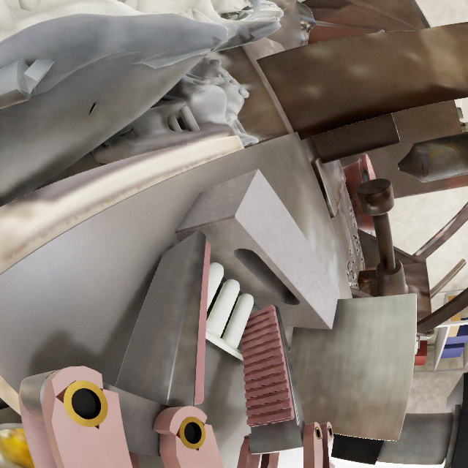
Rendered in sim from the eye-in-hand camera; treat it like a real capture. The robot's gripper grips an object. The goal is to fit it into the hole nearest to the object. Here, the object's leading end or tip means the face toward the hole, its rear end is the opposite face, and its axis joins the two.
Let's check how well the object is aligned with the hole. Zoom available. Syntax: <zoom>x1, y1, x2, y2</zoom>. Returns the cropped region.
<zoom>80, 170, 330, 420</zoom>
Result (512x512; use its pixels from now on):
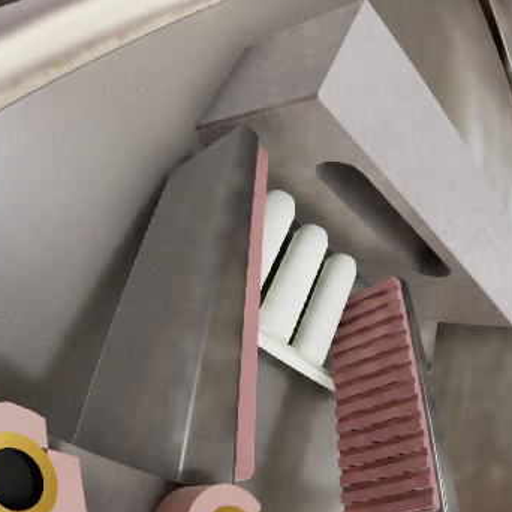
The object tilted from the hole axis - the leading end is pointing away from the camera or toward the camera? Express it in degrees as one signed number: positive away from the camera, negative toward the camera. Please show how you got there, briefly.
Leading end at [299, 215]
20 mm back along its center line: [265, 288]
If it were straight, that would be at [264, 291]
The difference has a component of 2.2 px toward the camera
At about 1.1 px/mm, that's 2.2 / 1.1 = 2.0 mm
Its rear end leans asin(2.0 / 20) = 6° that way, so its leading end points away from the camera
So: +6
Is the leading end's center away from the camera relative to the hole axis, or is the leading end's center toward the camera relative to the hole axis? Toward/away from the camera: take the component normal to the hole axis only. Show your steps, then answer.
Leading end at [299, 215], hole at [391, 228]
Gap along the axis ≈ 2.4 mm
Pushed straight in, it lands at [302, 206]
Its miss has a component of 10.8 px away from the camera
Scale that way ≈ 1.81 px/mm
Offset = 10.8 / 1.81 = 6.0 mm
So: Away
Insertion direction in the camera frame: [0.36, -0.76, 0.54]
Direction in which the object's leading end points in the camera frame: [0.34, -0.70, 0.62]
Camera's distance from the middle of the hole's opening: 10.5 cm
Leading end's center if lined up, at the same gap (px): [388, 238]
